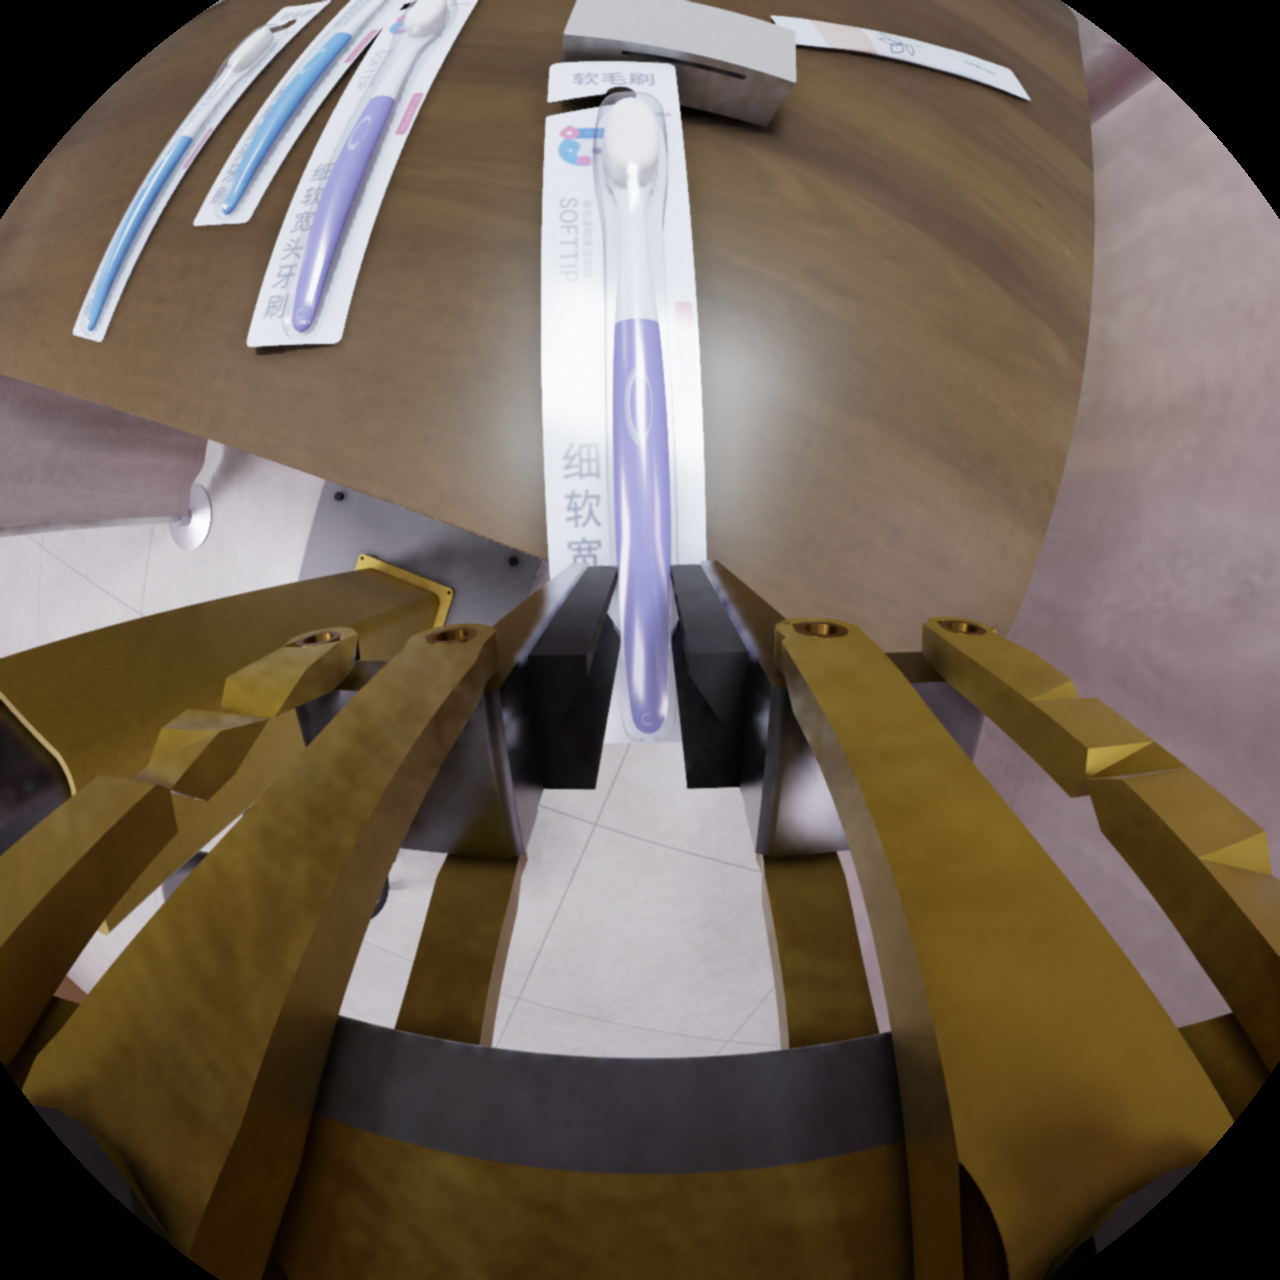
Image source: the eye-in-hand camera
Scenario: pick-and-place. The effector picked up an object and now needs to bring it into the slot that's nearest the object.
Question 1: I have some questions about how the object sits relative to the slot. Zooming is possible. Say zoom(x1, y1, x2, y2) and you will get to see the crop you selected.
zoom(390, 0, 920, 530)
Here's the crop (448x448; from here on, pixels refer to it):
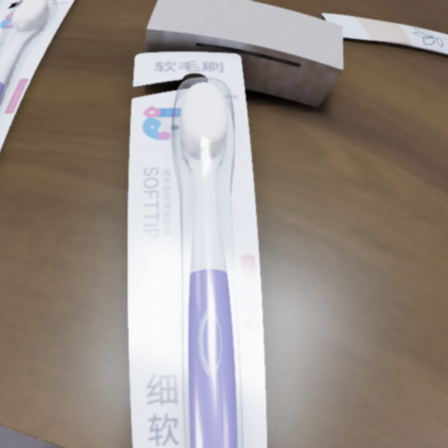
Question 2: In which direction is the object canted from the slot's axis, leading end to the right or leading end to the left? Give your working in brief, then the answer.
Leading end at (187, 52)
50 mm back along its center line: (190, 133)
If it were straight, that would be at (167, 131)
The difference has a component of 22.6 px to the right
At about 2.87 px/mm, that's 22.6 / 2.87 = 7.9 mm
Its tail end leans asin(7.9 / 50) = 9° that way, so its leading end points to the left
Answer: Left
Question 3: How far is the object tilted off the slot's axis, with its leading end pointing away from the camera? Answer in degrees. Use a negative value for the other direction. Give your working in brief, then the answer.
If it were straight, the object would be seen about 40° from end-on
It's seen about 40° from end-on
Its tail end leans 40 - 40 = 0°
Answer: 0
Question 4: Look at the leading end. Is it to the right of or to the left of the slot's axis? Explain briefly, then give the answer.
Leading end at (187, 52), slot at (249, 53)
Gap along the axis ≈ 3.7 mm
Pushed straight in, it lands at (189, 47)
Its miss has a component of 59.8 px to the left
Scale that way ≈ 2.54 px/mm
Offset = 59.8 / 2.54 = 23.5 mm
Answer: Left
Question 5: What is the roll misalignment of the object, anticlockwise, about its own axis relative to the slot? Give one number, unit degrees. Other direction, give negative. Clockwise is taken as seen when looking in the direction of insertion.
4
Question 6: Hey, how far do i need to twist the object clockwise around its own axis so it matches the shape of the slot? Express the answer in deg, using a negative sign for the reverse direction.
4
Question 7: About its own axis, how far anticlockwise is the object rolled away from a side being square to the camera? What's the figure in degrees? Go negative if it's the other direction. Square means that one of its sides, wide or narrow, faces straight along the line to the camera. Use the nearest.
-3
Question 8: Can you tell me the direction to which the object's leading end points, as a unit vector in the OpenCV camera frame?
[-0.04, -0.97, -0.23]
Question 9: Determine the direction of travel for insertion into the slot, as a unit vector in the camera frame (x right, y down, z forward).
[0.12, -0.97, -0.20]
